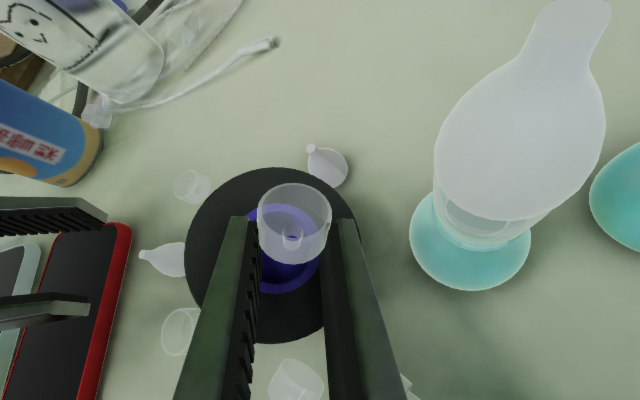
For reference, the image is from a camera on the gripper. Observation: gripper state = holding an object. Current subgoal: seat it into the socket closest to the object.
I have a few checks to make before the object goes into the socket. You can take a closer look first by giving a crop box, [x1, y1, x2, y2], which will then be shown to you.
[200, 210, 360, 370]
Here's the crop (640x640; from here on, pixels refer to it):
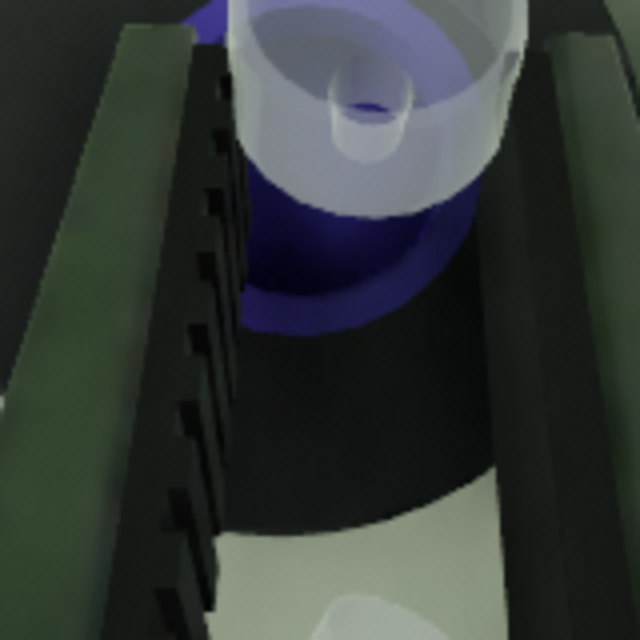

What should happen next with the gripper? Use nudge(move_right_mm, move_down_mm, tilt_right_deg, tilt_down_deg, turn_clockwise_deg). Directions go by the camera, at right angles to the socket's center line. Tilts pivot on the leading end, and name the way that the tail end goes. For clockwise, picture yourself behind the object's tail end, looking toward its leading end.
nudge(-4.4, -0.6, 0, 20, 0)
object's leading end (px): (366, 132)
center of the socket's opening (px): (309, 144)
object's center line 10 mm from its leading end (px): (375, 58)
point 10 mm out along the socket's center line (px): (308, 123)
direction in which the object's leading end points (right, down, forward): [-0.14, 0.63, 0.77]

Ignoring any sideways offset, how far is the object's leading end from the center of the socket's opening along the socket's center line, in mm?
Can't tell exactly when looking along the axis: about 6 to 17 mm. A side view would settle it.
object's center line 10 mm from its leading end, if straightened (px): (373, 106)
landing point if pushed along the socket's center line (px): (361, 152)
